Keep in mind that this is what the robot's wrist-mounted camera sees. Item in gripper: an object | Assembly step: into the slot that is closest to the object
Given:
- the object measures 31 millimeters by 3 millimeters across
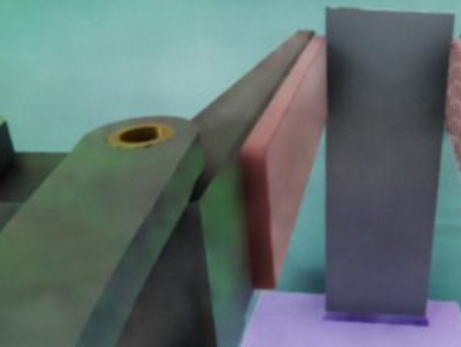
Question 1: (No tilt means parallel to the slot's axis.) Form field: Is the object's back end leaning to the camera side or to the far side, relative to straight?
The back end leans 4° to the camera side.
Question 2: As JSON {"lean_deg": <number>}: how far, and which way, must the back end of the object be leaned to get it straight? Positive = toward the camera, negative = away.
{"lean_deg": -4}
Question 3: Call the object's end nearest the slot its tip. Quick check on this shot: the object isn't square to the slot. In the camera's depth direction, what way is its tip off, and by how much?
Away from the camera, 4°
